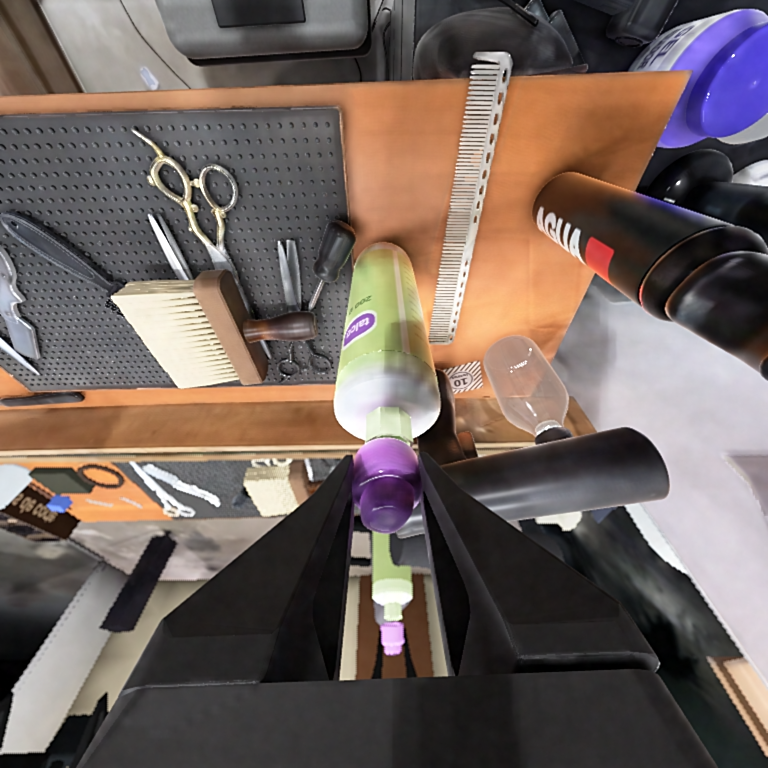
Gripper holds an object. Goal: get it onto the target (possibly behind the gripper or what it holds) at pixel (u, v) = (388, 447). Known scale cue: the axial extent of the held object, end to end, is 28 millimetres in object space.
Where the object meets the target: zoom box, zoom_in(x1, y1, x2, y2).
zoom_in(290, 390, 440, 540)
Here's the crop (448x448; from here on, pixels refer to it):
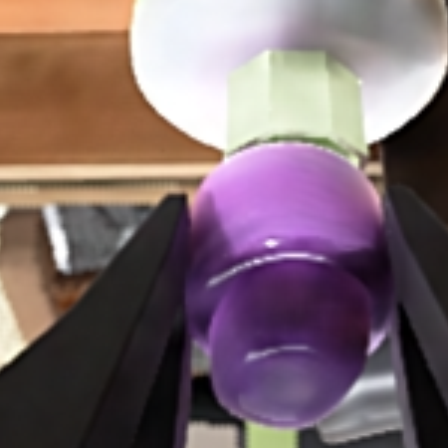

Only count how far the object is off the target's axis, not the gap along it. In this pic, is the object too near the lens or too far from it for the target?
Too far

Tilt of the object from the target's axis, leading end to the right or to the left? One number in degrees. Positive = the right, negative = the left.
-1

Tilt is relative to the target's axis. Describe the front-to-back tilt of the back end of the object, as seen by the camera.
Leaning toward the camera

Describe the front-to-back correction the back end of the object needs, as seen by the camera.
Leaning away from the camera

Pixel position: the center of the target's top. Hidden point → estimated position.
(294, 172)

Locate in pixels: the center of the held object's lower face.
(285, 216)

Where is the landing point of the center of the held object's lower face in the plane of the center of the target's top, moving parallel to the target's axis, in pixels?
(284, 179)
